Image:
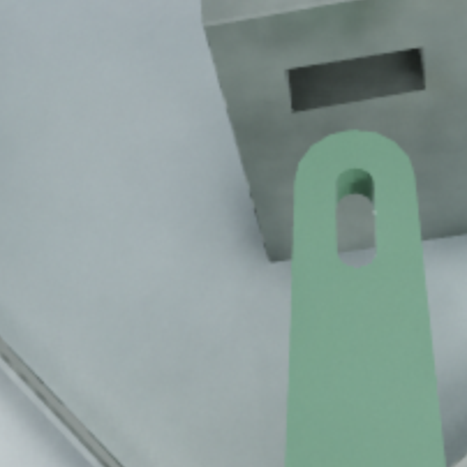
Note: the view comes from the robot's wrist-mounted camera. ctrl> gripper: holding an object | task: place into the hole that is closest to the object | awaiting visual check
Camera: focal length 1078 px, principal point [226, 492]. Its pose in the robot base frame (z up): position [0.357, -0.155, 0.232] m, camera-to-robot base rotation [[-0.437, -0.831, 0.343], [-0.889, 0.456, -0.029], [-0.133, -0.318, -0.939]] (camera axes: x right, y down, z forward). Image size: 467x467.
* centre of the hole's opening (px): [355, 80]
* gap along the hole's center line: 15 mm
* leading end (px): [352, 143]
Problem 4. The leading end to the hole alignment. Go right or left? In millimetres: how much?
2 mm right
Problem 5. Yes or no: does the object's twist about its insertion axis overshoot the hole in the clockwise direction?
Yes
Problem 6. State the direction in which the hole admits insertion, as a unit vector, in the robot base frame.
[0.92, -0.39, 0.00]
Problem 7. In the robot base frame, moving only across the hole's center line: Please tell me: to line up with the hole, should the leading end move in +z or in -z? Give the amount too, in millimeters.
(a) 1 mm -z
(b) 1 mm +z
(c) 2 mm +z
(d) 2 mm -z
d
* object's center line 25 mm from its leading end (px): [356, 264]
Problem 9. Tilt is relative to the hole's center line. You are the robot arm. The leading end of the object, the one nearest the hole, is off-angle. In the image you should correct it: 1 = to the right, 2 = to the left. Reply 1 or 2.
2
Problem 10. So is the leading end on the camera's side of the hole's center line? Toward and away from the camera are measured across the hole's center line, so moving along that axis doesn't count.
yes
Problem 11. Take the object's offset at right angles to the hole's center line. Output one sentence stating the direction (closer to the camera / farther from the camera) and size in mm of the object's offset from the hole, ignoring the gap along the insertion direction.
The object is 2 mm closer to the camera.
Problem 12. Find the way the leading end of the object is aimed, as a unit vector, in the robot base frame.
[0.89, -0.45, -0.01]
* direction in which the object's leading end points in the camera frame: [0.01, -0.94, 0.33]
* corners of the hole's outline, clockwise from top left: [283, 70], [424, 45], [425, 90], [291, 112]
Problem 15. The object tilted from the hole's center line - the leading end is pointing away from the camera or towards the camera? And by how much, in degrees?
1° away
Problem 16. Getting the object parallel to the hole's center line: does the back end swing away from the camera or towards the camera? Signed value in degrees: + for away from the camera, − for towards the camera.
1
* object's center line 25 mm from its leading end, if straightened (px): [366, 264]
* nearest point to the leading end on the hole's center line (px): [363, 147]
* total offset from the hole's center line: 3 mm
